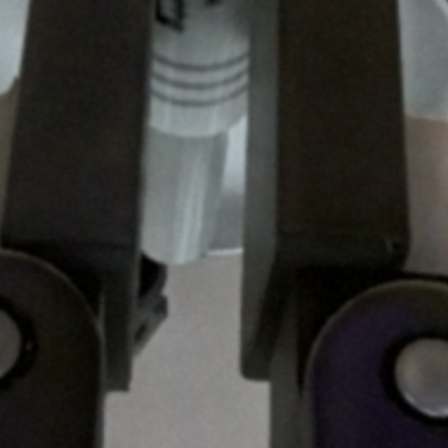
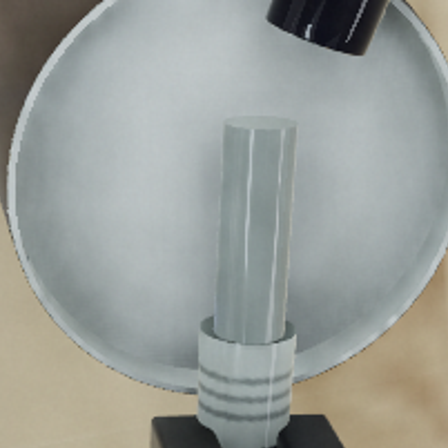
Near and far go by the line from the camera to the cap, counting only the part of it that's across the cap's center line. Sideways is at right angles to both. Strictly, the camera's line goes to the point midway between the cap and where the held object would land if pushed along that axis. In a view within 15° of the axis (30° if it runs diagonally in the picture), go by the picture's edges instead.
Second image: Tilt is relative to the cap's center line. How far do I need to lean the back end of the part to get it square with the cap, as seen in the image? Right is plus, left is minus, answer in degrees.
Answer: -19°
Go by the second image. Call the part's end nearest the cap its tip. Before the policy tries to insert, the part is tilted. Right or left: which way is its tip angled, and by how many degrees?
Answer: Left, 19 degrees
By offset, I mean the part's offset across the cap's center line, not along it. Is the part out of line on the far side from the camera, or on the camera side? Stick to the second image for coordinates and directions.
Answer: On the camera side, 2.3 mm.
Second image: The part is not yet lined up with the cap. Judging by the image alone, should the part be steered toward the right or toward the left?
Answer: Toward the right
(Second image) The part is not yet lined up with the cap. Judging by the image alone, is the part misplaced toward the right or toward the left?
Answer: Toward the left
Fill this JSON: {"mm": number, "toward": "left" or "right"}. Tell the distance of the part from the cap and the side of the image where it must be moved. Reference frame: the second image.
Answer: {"mm": 2.1, "toward": "right"}
